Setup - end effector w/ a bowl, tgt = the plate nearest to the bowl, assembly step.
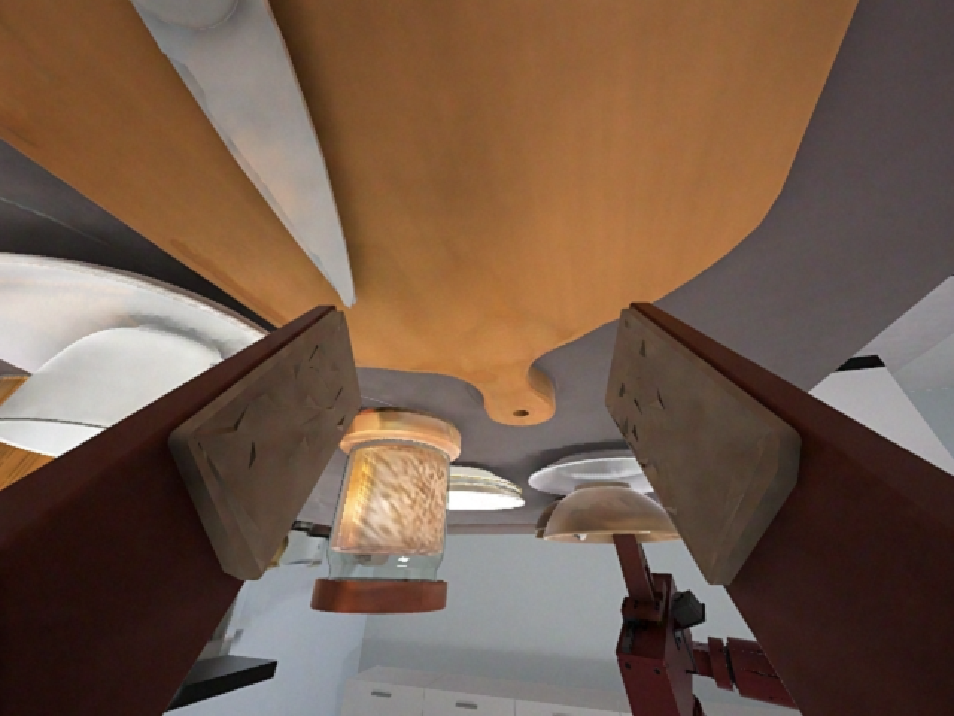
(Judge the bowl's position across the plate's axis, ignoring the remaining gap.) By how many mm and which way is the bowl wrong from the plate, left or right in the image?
8 mm left

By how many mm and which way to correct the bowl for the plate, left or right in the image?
8 mm right

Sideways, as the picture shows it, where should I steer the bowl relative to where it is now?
Further right
